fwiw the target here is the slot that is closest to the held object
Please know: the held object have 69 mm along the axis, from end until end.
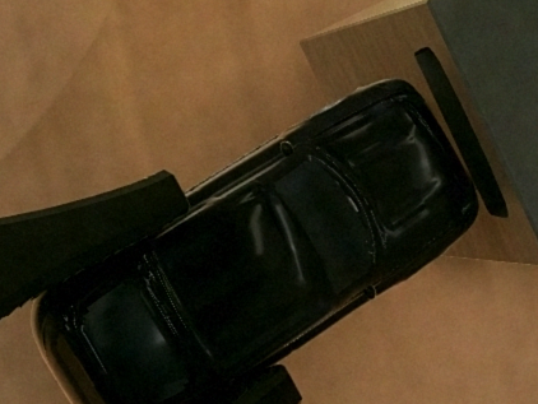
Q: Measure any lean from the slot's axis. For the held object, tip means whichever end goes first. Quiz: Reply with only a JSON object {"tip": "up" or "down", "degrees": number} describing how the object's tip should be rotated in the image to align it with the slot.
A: {"tip": "down", "degrees": 5}
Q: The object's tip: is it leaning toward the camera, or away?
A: away
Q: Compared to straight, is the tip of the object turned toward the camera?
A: No
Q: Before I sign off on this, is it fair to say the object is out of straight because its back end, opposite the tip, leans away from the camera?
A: No
